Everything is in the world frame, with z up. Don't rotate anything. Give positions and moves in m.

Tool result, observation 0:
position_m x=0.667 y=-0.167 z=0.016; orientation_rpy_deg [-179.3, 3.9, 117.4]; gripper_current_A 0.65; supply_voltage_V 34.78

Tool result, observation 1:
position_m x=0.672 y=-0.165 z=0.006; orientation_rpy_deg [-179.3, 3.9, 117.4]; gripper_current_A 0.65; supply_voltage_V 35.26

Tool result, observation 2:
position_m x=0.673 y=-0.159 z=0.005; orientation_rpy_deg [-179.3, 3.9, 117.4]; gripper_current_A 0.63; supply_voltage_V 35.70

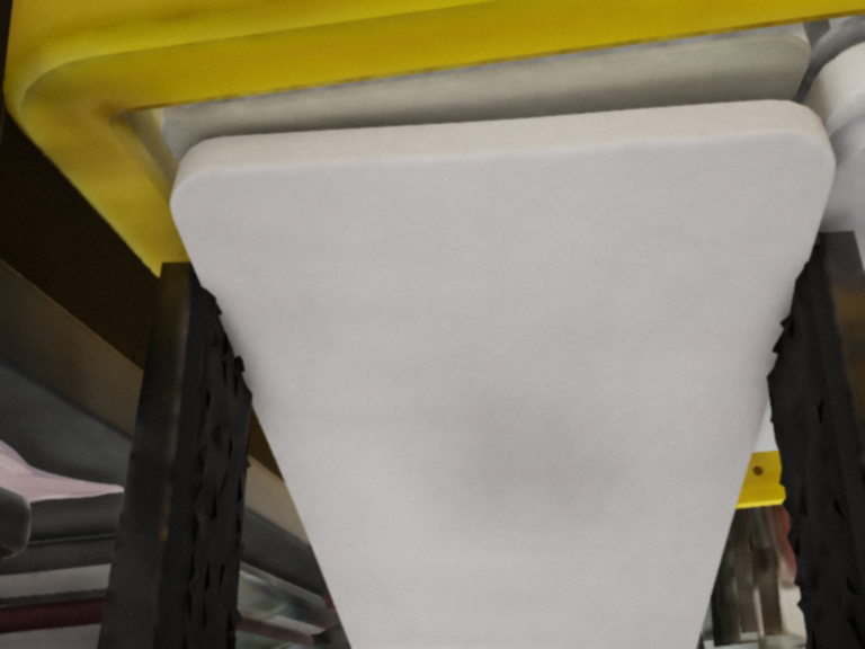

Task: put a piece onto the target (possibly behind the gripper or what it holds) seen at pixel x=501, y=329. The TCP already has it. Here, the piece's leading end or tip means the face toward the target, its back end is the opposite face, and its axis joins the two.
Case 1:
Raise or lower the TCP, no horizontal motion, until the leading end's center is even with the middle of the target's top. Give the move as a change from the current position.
x=0.000 y=0.000 z=-0.029
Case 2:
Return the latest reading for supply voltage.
35.70 V
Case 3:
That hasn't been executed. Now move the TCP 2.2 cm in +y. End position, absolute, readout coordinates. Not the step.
x=0.673 y=-0.137 z=0.005
